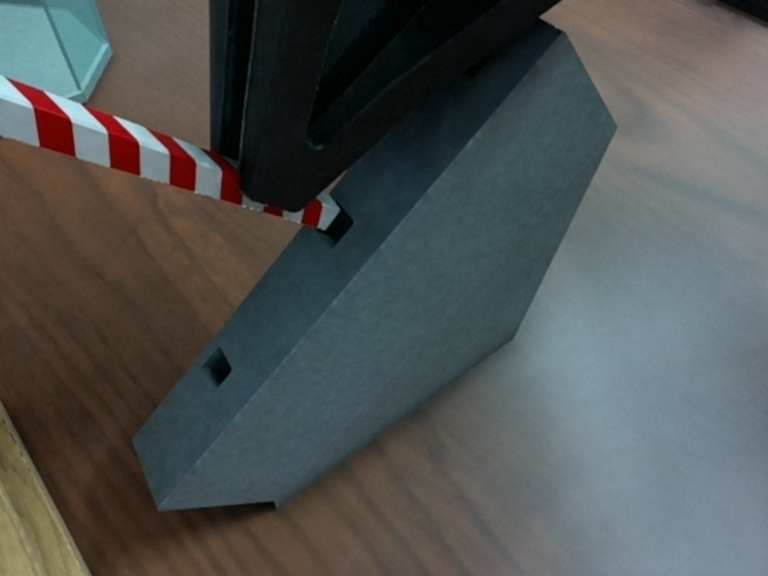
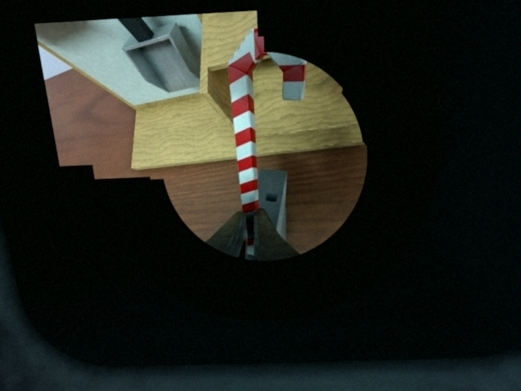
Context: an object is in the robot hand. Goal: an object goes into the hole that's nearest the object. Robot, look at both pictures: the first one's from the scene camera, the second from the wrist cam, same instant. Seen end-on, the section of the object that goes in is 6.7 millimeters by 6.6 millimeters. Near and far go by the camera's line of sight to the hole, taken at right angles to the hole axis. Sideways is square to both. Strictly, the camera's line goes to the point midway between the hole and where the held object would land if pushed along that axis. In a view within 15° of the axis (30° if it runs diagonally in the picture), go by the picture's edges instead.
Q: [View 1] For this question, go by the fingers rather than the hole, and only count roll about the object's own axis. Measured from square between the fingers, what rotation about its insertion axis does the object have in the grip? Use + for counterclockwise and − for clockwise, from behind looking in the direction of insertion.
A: -14°

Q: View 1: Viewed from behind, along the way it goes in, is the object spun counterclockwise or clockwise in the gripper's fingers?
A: clockwise

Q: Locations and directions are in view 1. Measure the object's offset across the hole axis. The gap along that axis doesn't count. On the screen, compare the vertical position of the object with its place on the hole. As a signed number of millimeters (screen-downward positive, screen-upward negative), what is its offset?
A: -2 mm

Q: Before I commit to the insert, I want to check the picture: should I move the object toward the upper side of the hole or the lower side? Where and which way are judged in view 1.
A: Move it toward the lower side in the picture.

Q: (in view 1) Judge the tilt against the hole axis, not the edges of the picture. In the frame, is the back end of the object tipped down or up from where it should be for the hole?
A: down

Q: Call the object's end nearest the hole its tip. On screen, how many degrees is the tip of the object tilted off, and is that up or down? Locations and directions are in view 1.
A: 7°, up

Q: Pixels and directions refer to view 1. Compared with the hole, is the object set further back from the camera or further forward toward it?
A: Further forward

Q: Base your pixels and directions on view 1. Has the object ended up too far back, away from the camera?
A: No

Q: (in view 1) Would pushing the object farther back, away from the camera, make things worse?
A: No
